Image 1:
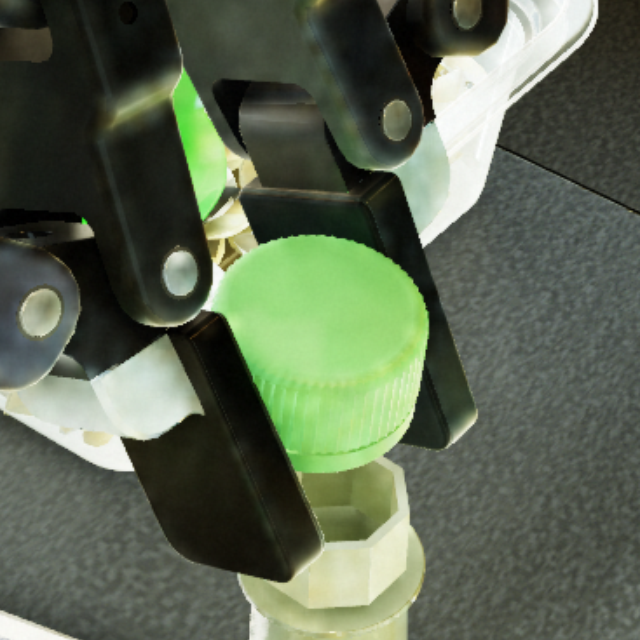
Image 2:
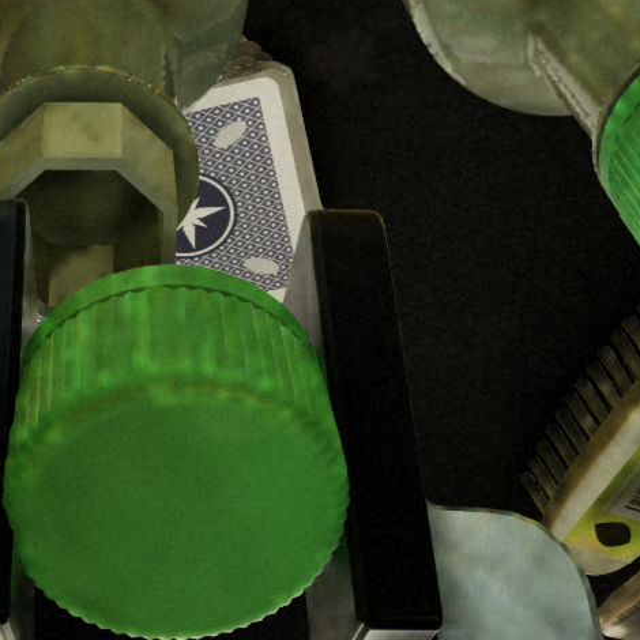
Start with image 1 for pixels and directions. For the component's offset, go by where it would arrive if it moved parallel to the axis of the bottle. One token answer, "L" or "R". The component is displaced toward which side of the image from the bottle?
L

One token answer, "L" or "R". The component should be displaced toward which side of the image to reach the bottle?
R

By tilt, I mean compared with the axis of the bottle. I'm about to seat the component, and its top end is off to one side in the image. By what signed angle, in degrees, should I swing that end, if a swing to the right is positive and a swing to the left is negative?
-4.1°

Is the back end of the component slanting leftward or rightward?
It slants rightward.

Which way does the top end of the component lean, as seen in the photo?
Right

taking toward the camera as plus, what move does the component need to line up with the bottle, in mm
-7.4 mm

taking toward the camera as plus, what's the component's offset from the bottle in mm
+7.4 mm

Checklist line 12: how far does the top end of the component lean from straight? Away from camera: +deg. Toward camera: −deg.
-3.5°
